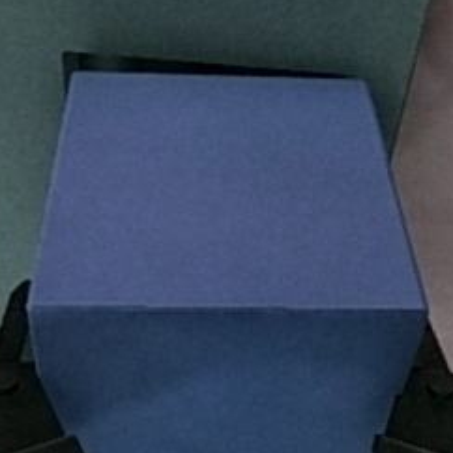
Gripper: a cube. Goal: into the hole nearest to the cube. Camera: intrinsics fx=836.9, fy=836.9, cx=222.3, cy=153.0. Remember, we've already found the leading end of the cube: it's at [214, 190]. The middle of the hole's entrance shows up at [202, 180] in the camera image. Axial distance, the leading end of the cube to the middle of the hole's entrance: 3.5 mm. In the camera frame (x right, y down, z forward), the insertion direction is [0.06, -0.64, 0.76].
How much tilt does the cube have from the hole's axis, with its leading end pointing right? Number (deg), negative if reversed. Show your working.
Leading end at [214, 190]
50 mm back along its center line: [218, 353]
If it were straight, that would be at [197, 353]
The difference has a component of 20.8 px right
At about 4.83 px/mm, that's 20.8 / 4.83 = 4.3 mm
Its rear end leans asin(4.3 / 50) = 5° that way, so its leading end points left
=> -5
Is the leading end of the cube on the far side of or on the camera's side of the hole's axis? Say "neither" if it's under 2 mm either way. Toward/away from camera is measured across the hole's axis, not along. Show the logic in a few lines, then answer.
Leading end at [214, 190], hole at [202, 180]
Gap along the axis ≈ 3.5 mm
Pushed straight in, it lands at [215, 180]
Its miss has a component of 1.2 px towards the camera
Scale that way ≈ 2.89 px/mm
Offset = 1.2 / 2.89 = 0.4 mm
=> neither
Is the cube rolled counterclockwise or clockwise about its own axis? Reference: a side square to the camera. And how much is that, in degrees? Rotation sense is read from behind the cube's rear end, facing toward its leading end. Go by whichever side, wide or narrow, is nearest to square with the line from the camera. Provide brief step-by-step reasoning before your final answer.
Across its leading end, its midline runs from [80, 187] to [345, 192]
Square to the camera, that would run from [81, 193] to [346, 186]
So it's rolled about 4° clockwise
=> Clockwise, 4°
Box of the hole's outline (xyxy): [61, 50, 358, 285]
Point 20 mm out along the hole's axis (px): [195, 236]
